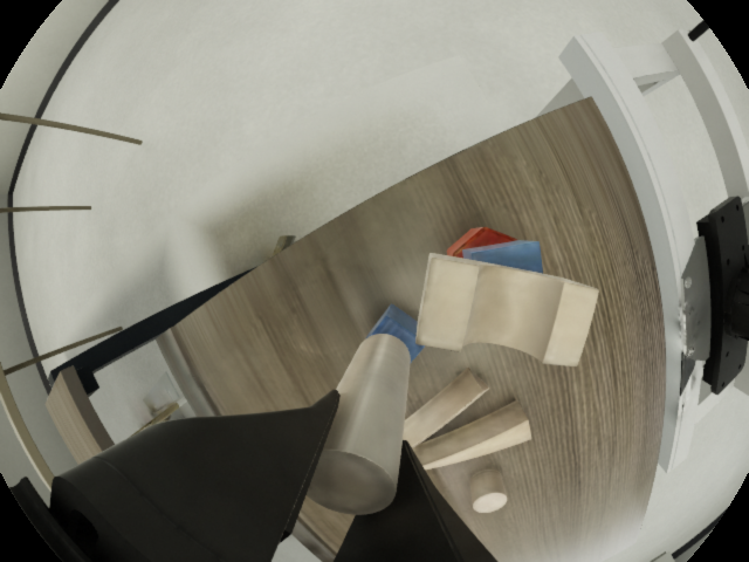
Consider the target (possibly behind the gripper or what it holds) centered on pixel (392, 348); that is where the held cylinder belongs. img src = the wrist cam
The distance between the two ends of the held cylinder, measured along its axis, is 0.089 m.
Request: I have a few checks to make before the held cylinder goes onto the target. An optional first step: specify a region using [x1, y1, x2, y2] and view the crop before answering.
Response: [240, 260, 520, 540]
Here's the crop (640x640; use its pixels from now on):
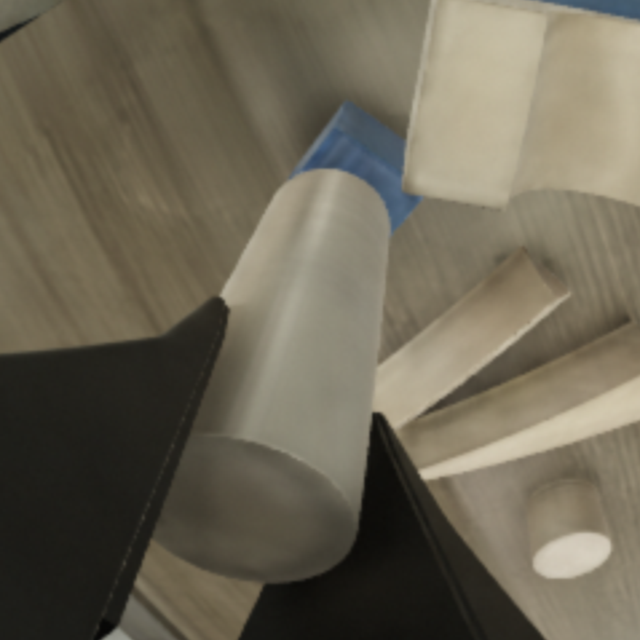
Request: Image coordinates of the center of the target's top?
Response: [348, 202]
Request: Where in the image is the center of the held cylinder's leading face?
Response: [328, 226]
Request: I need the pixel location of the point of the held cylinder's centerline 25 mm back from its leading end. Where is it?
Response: [312, 277]
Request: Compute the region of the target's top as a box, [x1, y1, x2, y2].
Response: [270, 125, 429, 272]
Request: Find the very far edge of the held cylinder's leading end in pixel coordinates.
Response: [312, 276]
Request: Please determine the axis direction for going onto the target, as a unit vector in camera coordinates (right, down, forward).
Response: [0.16, -0.15, 0.97]
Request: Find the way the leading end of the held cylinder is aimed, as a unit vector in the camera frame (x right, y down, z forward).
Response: [0.15, -0.16, 0.98]
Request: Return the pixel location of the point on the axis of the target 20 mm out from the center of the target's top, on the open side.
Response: [339, 234]
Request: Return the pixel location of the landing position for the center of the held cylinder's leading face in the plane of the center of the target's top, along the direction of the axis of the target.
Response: [335, 204]
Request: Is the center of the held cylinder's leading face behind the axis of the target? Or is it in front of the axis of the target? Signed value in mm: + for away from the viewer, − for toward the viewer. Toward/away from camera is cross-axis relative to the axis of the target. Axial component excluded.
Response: +1.6
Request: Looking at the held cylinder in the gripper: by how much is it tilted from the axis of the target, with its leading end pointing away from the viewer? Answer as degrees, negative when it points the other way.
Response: 0
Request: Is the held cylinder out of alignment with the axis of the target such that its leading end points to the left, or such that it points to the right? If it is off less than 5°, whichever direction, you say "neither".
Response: neither
